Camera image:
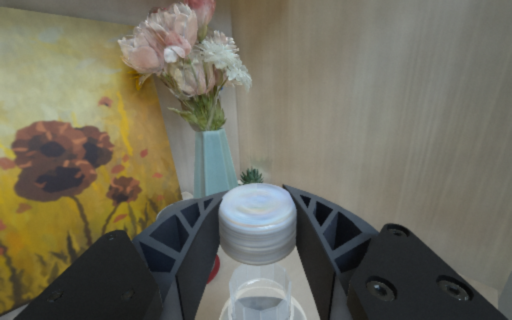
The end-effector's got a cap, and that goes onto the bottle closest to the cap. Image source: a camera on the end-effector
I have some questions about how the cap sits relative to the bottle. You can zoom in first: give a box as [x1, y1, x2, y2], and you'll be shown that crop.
[160, 120, 350, 310]
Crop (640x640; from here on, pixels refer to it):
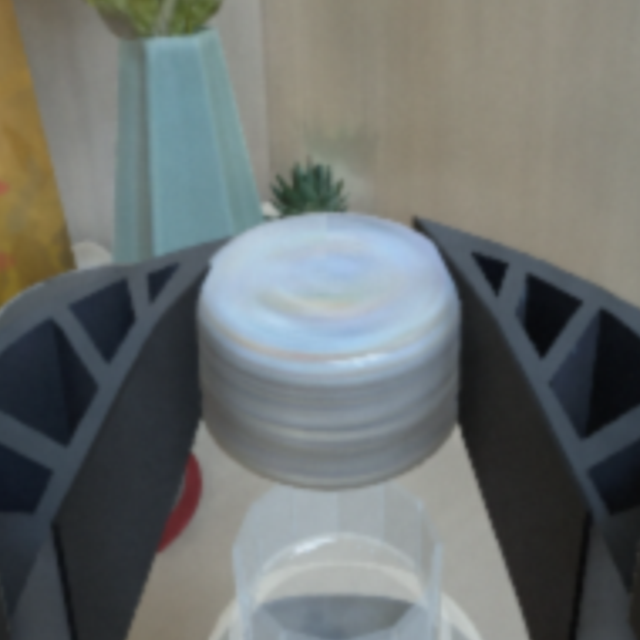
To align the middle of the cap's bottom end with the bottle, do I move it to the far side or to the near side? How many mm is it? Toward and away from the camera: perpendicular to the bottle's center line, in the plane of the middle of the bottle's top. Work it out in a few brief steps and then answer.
Lower end at [330, 383], bottle at [336, 545]
Gap along the axis ≈ 30.7 mm
Pushed straight on, it lands at [336, 532]
Its miss has a component of 13.5 px to the far side
Scale that way ≈ 5.08 px/mm
Offset = 13.5 / 5.08 = 2.7 mm
Answer: Near side, 2.7 mm
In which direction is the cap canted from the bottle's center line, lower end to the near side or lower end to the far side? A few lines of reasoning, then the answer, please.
Lower end at [330, 383]
20 mm back along its center line: [328, 276]
If it were straight, that would be at [326, 271]
The difference has a component of 4.8 px to the near side
At about 3.44 px/mm, that's 4.8 / 3.44 = 1.4 mm
Its top leans asin(1.4 / 20) = 4° that way, so its lower end points to the far side
Answer: Far side
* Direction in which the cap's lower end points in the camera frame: [0.02, 0.92, 0.39]
